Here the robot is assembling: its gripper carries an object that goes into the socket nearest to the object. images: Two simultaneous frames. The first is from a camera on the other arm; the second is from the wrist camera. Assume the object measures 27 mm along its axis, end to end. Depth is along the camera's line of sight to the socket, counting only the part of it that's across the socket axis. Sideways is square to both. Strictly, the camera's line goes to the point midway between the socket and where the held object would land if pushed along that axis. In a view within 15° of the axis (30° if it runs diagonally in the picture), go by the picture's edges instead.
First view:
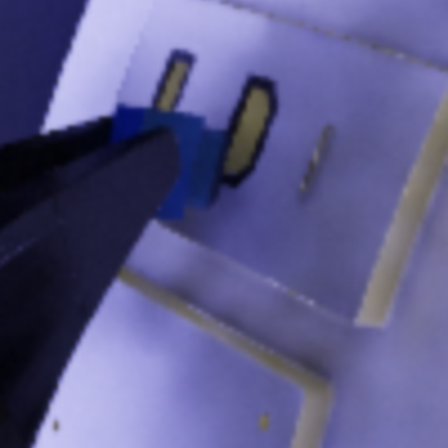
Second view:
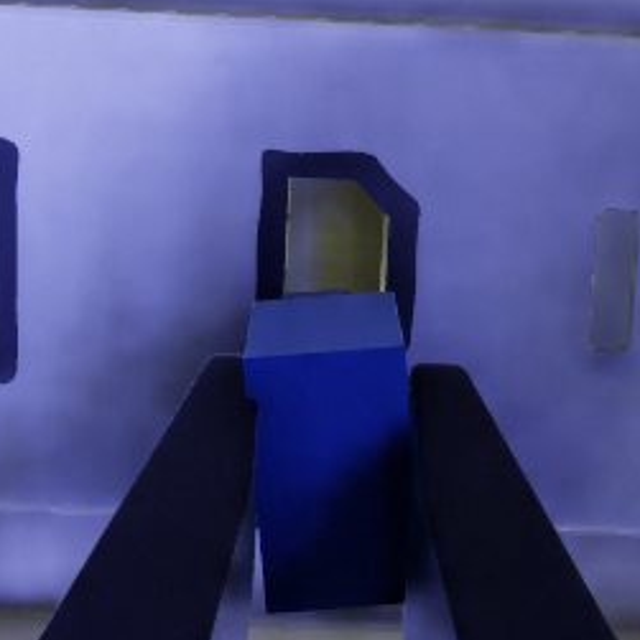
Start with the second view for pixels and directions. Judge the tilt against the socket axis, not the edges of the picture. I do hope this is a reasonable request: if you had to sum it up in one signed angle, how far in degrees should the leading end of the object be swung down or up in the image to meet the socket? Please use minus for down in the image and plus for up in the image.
-4°
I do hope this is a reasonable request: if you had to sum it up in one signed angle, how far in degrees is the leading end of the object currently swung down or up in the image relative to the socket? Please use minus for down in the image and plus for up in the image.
+4°
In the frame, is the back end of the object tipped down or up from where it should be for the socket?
down
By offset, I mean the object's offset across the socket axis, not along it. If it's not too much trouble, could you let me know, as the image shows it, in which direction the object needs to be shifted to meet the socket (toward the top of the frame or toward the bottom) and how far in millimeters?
Toward the top of the frame, 8.7 mm
